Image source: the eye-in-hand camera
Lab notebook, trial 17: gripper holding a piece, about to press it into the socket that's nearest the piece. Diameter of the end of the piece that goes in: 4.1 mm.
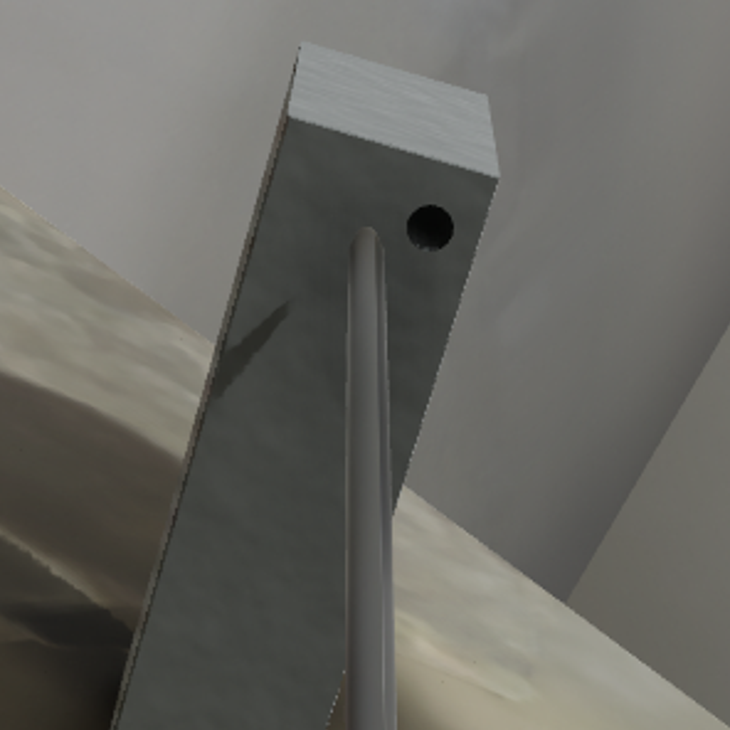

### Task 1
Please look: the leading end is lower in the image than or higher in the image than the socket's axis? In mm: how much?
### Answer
higher, 0.5 mm
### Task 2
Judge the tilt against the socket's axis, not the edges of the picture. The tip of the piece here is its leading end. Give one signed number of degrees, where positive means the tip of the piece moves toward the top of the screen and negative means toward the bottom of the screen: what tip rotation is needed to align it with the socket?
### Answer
-8
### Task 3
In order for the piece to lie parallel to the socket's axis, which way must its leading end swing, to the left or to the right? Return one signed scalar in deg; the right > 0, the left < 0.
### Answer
1
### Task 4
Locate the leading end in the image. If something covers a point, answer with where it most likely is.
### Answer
x=366, y=230
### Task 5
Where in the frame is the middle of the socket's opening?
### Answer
x=430, y=228
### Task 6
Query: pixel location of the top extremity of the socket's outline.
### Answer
x=430, y=204
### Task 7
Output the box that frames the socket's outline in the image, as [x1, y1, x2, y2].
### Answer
[406, 204, 453, 251]
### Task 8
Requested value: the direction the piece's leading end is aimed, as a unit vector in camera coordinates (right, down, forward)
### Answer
[-0.01, -0.49, 0.87]
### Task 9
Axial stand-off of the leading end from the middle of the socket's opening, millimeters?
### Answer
Unclear from nearly end-on: probably 0 to 11 mm. A side view would settle it.
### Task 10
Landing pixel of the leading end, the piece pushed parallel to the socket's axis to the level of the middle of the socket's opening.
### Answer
x=366, y=224
